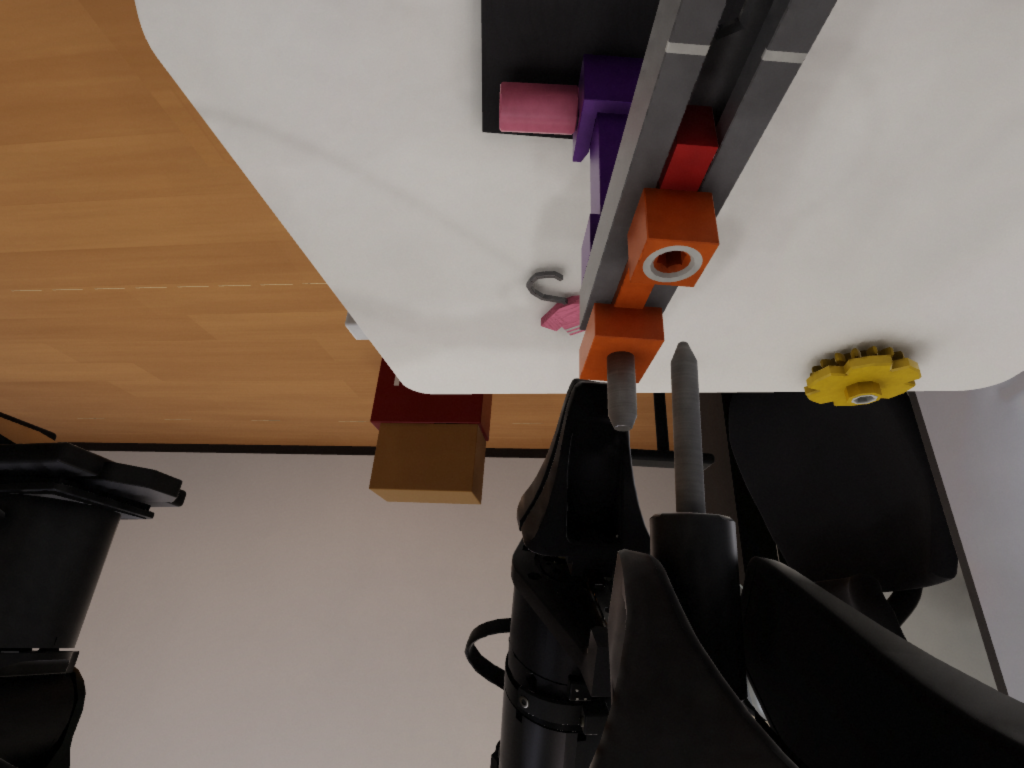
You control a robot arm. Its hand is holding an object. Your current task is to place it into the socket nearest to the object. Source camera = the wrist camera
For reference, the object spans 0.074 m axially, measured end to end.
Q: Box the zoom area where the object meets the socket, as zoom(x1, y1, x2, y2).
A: zoom(580, 200, 860, 480)
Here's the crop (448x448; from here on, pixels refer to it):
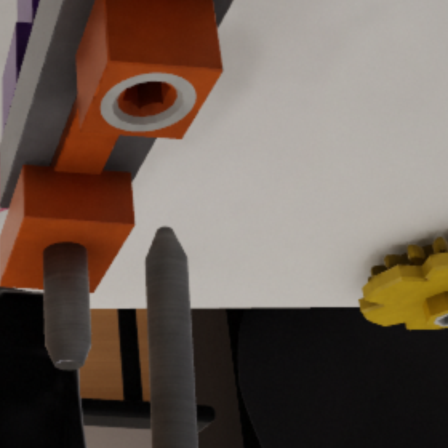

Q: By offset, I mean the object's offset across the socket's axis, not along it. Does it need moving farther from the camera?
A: Yes.

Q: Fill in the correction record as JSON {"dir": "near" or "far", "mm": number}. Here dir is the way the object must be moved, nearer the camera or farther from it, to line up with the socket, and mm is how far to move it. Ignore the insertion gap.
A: {"dir": "far", "mm": 2}

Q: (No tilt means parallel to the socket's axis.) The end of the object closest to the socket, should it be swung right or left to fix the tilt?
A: It should be swung left.

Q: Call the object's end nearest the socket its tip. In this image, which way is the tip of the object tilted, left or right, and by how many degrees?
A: Right, 3 degrees

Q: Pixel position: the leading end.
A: [164, 228]

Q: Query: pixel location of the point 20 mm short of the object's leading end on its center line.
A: [170, 359]

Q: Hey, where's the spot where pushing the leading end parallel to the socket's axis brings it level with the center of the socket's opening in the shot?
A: [151, 96]

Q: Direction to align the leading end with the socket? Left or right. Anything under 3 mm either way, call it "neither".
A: neither

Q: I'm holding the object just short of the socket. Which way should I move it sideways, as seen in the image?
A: Left.

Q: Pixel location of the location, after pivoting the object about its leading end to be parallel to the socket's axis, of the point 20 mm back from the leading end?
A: [177, 353]

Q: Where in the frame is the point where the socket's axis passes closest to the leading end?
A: [160, 234]

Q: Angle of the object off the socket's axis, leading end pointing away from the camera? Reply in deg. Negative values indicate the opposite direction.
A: -7

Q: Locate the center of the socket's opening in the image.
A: [147, 103]

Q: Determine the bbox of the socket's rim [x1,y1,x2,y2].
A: [115, 83, 180, 122]
